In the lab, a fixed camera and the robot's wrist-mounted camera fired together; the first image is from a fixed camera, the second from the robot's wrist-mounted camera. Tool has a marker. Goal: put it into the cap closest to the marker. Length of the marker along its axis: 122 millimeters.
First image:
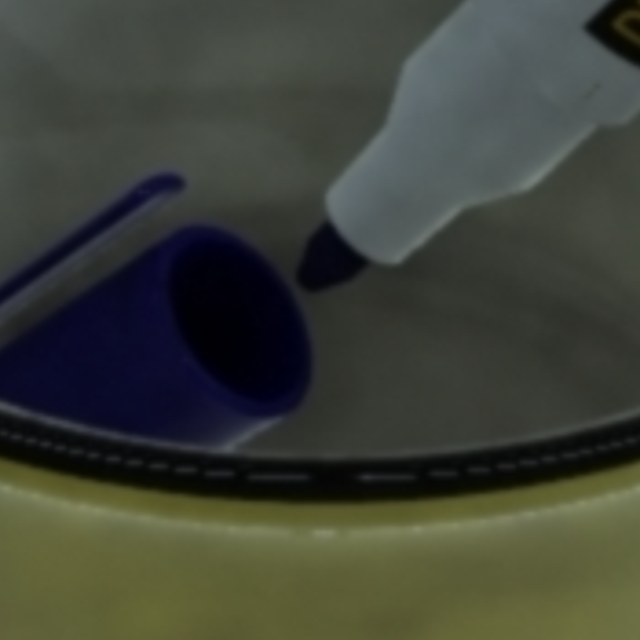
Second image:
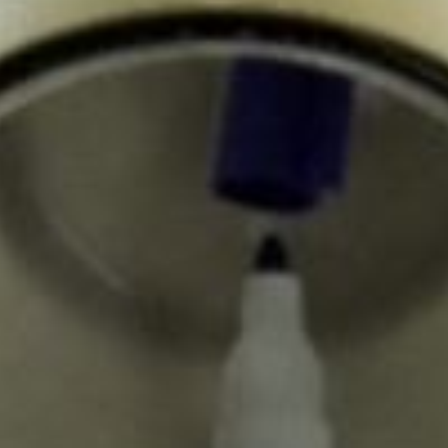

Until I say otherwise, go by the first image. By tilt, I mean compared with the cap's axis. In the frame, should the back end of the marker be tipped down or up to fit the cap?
down

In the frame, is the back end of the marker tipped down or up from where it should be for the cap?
up

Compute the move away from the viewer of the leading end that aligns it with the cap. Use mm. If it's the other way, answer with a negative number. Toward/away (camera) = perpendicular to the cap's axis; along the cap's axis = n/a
-2.6

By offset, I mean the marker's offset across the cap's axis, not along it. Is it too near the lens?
No
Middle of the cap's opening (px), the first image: (237, 319)
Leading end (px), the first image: (302, 285)
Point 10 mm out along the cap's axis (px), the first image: (334, 259)
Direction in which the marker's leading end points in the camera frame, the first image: [-0.67, 0.61, 0.42]
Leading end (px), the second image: (271, 232)
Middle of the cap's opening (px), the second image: (263, 195)
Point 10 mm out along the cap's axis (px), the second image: (253, 263)
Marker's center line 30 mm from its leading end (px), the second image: (273, 440)
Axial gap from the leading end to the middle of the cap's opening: 4.6 mm
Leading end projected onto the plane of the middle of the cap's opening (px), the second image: (275, 202)
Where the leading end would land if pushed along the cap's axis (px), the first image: (258, 313)

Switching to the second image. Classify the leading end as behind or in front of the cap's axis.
Behind

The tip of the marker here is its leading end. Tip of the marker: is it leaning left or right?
Left.

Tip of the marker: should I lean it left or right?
Right.
